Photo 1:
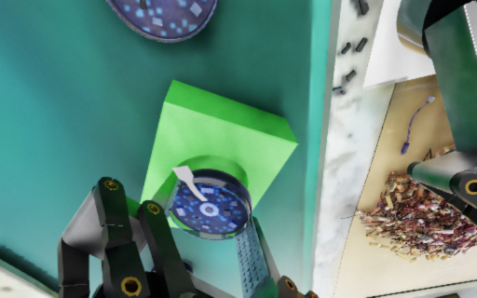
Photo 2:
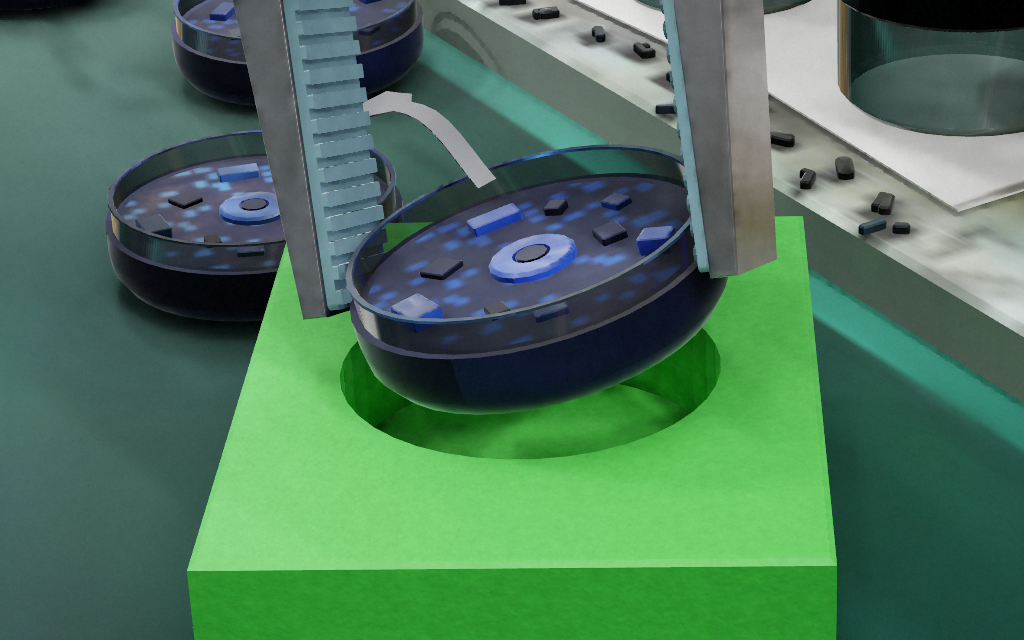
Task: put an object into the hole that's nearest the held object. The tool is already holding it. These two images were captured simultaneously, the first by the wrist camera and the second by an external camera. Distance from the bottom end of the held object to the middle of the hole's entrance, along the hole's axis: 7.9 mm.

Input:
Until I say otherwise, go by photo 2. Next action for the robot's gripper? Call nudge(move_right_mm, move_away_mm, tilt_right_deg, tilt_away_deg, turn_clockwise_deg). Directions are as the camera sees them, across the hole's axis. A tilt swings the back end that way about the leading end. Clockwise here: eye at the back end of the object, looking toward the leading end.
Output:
nudge(-4.5, 2.5, 13, 0, 0)
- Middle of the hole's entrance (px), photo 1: (209, 185)
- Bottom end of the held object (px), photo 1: (213, 195)
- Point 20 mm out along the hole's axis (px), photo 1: (208, 204)
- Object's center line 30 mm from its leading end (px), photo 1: (204, 225)
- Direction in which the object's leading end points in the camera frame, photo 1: [0.12, -0.54, 0.83]
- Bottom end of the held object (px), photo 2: (554, 331)
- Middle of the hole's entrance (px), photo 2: (530, 366)
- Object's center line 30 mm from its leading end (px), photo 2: (509, 179)
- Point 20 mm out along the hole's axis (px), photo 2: (525, 263)
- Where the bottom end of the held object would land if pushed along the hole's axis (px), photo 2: (555, 371)
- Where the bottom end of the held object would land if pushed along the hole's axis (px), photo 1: (213, 188)
